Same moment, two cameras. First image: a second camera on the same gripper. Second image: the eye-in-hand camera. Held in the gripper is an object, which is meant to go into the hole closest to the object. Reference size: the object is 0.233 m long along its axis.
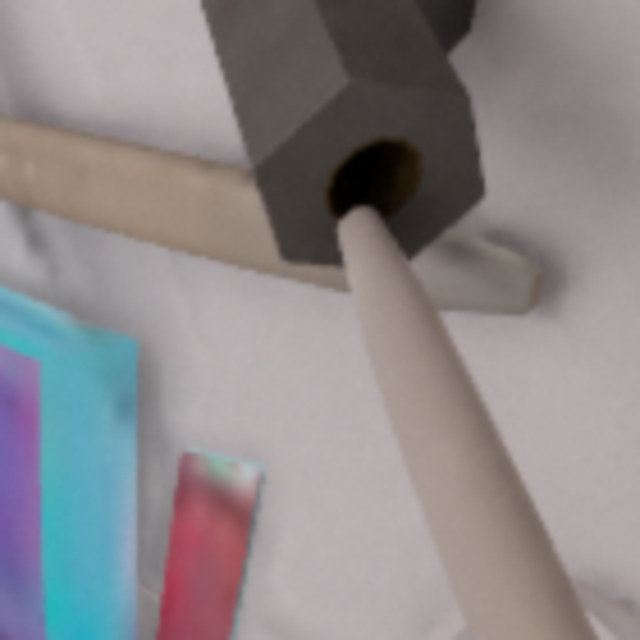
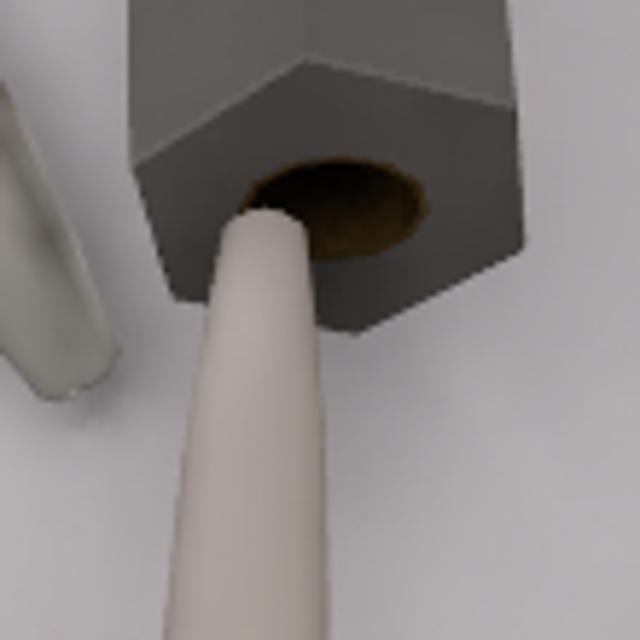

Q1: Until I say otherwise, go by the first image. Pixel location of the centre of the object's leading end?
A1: (355, 219)
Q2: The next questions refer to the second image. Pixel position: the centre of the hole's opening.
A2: (333, 210)
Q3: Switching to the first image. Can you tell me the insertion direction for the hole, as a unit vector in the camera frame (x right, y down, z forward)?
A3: [-0.32, -0.61, 0.73]
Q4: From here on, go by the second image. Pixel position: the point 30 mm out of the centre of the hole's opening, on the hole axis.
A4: (348, 492)
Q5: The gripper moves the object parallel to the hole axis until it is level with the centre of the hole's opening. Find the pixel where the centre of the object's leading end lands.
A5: (264, 210)
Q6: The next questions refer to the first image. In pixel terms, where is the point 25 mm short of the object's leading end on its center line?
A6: (405, 339)
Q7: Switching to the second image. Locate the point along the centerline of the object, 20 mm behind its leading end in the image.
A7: (256, 415)
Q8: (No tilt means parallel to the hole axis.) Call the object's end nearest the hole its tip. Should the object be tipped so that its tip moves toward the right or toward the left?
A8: Its tip should move toward the left.
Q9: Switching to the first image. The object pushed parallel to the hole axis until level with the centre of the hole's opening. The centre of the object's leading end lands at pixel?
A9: (353, 214)
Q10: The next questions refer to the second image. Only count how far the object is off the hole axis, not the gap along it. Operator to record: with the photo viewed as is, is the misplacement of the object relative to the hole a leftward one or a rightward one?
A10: Leftward
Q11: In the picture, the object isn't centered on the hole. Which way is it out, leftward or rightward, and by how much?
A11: Leftward, 6.2 mm
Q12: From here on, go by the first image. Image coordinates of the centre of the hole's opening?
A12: (374, 183)
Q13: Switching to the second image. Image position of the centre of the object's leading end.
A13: (265, 221)
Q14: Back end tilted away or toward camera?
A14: away
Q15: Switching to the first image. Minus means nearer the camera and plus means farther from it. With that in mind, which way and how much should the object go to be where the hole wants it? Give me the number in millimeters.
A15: -4.1 mm
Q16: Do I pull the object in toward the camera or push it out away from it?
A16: Pull it in toward the camera, 4.1 mm.
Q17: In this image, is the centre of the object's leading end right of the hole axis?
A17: No
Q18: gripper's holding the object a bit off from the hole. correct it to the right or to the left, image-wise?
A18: to the right
